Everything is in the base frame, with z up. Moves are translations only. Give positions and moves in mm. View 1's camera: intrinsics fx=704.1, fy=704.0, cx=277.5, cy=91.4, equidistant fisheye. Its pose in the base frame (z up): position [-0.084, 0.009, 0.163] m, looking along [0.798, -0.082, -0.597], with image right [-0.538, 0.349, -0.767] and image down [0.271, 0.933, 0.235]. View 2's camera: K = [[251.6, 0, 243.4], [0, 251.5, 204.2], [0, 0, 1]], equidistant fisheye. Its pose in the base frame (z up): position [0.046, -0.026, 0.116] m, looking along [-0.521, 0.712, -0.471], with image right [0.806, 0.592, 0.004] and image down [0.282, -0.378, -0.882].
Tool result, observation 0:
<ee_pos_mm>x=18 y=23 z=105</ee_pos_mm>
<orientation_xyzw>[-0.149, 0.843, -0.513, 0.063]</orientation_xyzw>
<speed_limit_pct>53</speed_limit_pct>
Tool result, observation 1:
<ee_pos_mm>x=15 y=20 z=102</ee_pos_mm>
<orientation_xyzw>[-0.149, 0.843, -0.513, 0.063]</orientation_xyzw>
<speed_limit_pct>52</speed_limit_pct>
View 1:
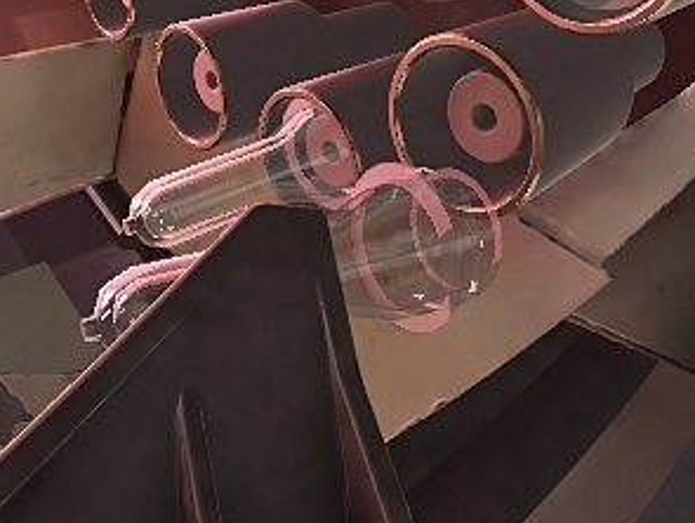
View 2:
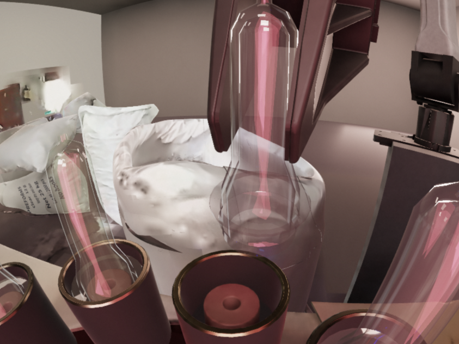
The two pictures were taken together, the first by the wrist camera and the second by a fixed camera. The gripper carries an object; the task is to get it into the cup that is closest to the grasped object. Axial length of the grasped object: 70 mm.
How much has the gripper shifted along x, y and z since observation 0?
x=-3 y=-3 z=-3

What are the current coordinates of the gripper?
x=15 y=20 z=102

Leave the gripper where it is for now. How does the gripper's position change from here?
x=0 y=0 z=0
